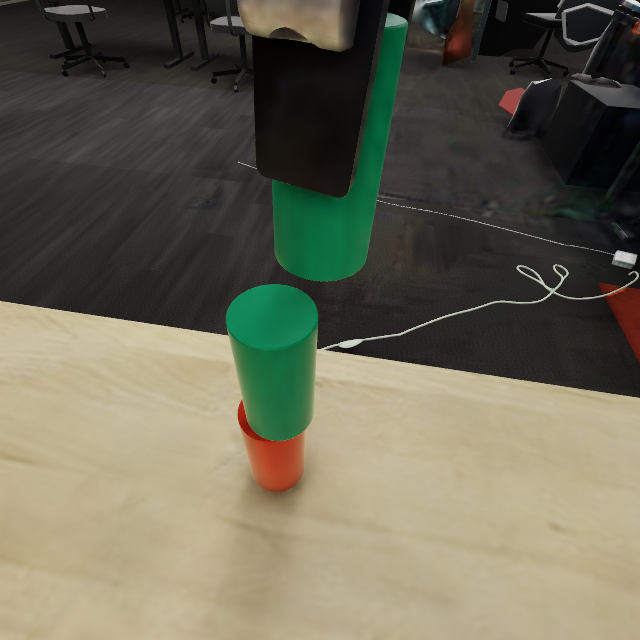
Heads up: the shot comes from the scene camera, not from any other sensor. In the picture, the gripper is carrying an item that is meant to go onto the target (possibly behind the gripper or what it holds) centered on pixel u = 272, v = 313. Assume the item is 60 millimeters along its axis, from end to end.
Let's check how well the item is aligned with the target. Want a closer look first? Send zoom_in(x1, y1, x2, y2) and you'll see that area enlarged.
zoom_in(150, 110, 420, 380)
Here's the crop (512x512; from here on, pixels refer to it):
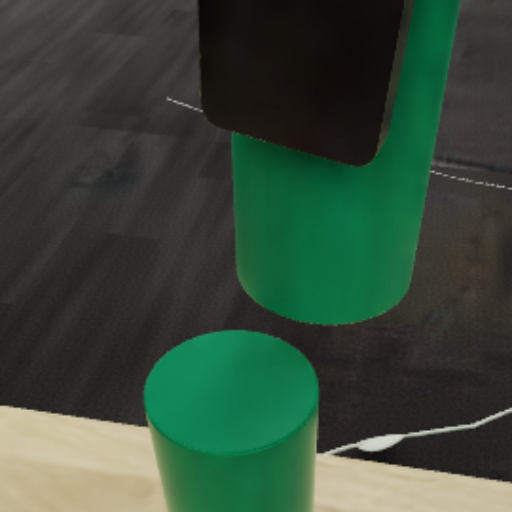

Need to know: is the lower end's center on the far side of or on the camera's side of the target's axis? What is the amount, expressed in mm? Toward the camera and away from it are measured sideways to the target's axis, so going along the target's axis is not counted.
13.9 mm to the far side

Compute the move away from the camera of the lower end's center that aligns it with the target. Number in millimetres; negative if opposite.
-13.9

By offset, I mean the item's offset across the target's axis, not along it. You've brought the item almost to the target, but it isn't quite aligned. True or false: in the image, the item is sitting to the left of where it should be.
False

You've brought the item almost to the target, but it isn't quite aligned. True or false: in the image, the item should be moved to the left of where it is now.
True

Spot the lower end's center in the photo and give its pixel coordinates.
[324, 270]

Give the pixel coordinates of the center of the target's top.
[231, 386]

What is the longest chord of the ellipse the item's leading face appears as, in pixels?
174

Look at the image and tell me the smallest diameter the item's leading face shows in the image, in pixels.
103

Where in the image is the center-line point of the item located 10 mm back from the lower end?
[327, 218]

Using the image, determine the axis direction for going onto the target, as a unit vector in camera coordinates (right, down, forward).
[-0.03, 0.69, 0.73]

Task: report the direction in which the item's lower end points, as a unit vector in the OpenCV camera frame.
[-0.06, 0.69, 0.72]

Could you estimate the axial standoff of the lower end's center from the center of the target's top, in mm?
13.5

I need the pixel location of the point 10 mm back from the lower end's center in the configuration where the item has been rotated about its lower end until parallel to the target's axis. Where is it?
[326, 218]

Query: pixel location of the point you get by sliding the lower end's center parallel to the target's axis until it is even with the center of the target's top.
[321, 330]
